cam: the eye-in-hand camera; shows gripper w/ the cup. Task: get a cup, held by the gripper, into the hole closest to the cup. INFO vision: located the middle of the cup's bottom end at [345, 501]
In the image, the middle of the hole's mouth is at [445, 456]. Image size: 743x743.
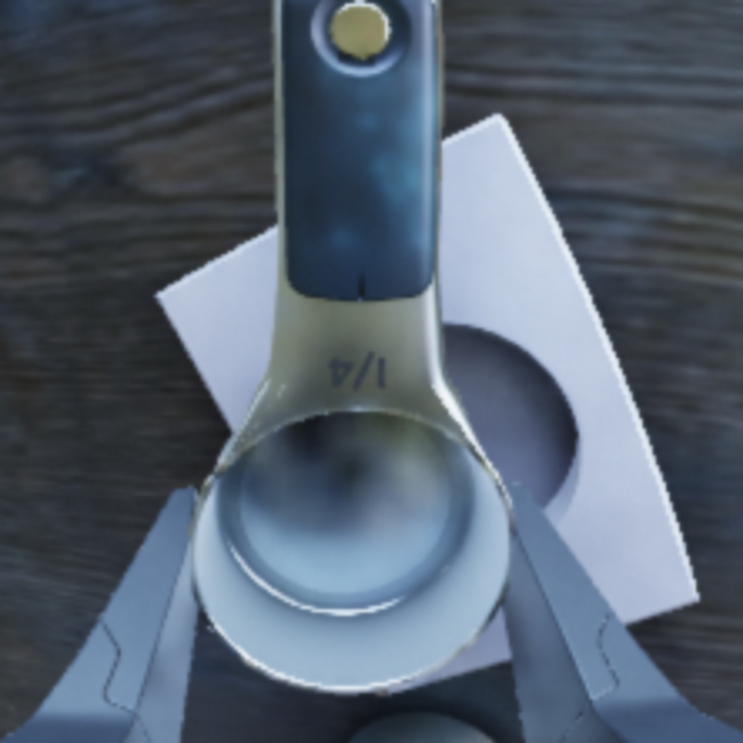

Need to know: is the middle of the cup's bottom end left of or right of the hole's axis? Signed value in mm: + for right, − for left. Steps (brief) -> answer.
Leading end at [345, 501], hole at [445, 456]
Gap along the axis ≈ 13.9 mm
Pushed straight in, it lands at [359, 475]
Its miss has a component of 72.1 px left
Scale that way ≈ 4.62 px/mm
Offset = 72.1 / 4.62 = 15.6 mm
=> -15.6
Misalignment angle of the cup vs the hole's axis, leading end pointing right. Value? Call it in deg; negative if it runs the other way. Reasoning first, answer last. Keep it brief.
Leading end at [345, 501]
20 mm back along its center line: [351, 547]
If it were straight, that would be at [321, 545]
The difference has a component of 29.1 px right
At about 5.43 px/mm, that's 29.1 / 5.43 = 5.4 mm
Its tail end leans asin(5.4 / 20) = 16° that way, so its leading end points left
=> -16
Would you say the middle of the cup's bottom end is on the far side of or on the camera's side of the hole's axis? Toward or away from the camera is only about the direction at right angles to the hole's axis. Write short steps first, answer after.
Leading end at [345, 501], hole at [445, 456]
Gap along the axis ≈ 13.9 mm
Pushed straight in, it lands at [359, 475]
Its miss has a component of 52.1 px away from the camera
Scale that way ≈ 4.23 px/mm
Offset = 52.1 / 4.23 = 12.3 mm
=> far side
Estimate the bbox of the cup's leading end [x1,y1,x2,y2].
[213, 374, 474, 611]
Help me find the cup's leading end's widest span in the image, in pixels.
261 px
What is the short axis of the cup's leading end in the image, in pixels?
236 px
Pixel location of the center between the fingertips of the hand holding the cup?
[337, 501]
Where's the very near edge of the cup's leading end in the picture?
[390, 380]
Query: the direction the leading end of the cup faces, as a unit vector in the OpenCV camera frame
[0.04, -0.45, 0.89]
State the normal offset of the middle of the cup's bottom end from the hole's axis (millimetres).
19.9 mm
